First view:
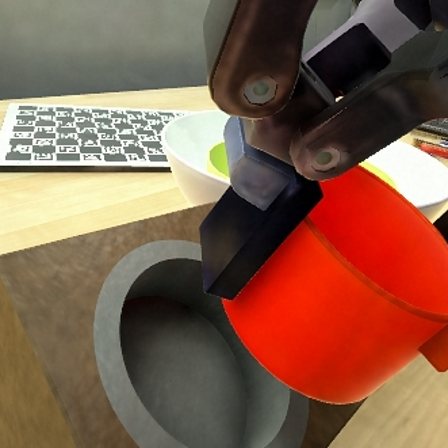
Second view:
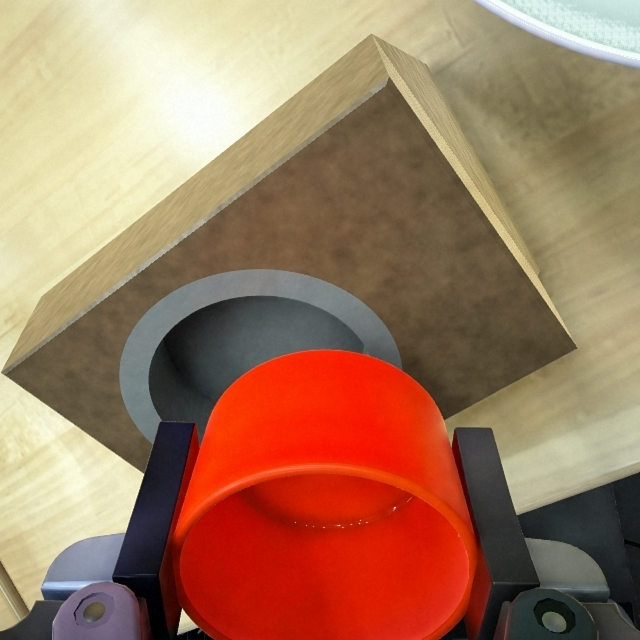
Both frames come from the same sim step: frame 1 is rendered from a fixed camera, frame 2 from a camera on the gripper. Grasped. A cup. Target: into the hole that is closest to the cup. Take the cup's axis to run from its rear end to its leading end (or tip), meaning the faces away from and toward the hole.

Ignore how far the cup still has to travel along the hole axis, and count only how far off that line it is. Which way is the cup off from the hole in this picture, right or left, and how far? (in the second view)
Right, 14.2 mm
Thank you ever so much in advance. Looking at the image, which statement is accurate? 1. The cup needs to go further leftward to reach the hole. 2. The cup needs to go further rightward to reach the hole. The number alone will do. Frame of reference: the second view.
1
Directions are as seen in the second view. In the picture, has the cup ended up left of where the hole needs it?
No
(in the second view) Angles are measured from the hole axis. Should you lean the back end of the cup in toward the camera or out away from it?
away
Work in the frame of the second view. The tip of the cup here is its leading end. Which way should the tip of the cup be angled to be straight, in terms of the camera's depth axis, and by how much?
Toward the camera, 4°
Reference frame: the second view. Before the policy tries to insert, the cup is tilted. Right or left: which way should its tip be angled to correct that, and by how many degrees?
Left, 3 degrees
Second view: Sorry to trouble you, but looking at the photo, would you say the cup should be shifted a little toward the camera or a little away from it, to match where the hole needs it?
away
